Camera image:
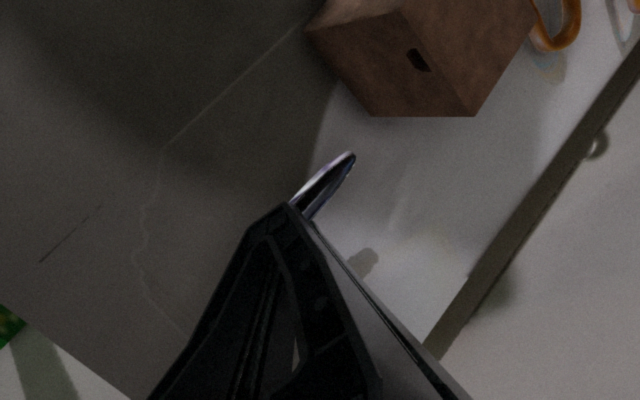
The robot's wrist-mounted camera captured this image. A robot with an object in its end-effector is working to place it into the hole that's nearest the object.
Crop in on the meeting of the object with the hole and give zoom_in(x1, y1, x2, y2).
zoom_in(240, 0, 520, 280)
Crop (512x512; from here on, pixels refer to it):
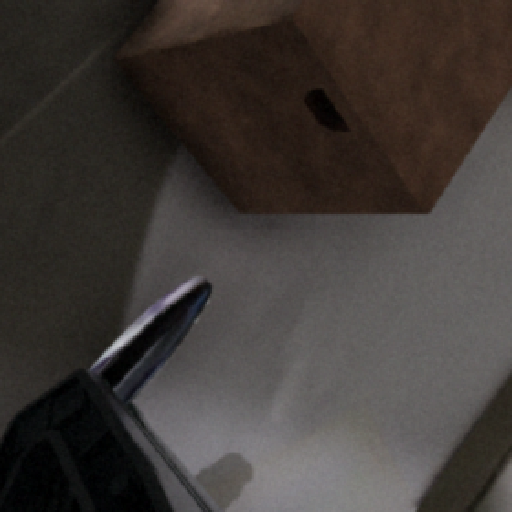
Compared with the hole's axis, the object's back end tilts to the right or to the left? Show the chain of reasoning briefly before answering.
Leading end at (203, 279)
10 mm back along its center line: (155, 332)
If it were straight, that would be at (163, 335)
The difference has a component of 8.6 px to the left
At about 7.31 px/mm, that's 8.6 / 7.31 = 1.2 mm
Its back end leans asin(1.2 / 10) = 7° that way, so its leading end points to the right
Answer: left
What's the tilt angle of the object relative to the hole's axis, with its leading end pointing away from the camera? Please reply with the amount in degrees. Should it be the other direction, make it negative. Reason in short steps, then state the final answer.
Leading end at (203, 279)
10 mm back along its center line: (155, 332)
If it were straight, that would be at (163, 335)
The difference has a component of 4.5 px further from the camera
At about 2.18 px/mm, that's 4.5 / 2.18 = 2.1 mm
Its back end leans asin(2.1 / 10) = 12° that way, so its leading end points nearer to the camera
Answer: -12
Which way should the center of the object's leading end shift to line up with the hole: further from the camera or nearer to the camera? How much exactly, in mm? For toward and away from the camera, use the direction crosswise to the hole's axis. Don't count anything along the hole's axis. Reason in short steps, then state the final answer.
Leading end at (203, 279), hole at (324, 111)
Gap along the axis ≈ 33.6 mm
Pushed straight in, it lands at (327, 104)
Its miss has a component of 7.4 px nearer to the camera
Scale that way ≈ 3.82 px/mm
Offset = 7.4 / 3.82 = 1.9 mm
Answer: 1.9 mm further
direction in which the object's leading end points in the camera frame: [0.67, -0.74, 0.06]
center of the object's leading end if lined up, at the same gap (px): (201, 283)
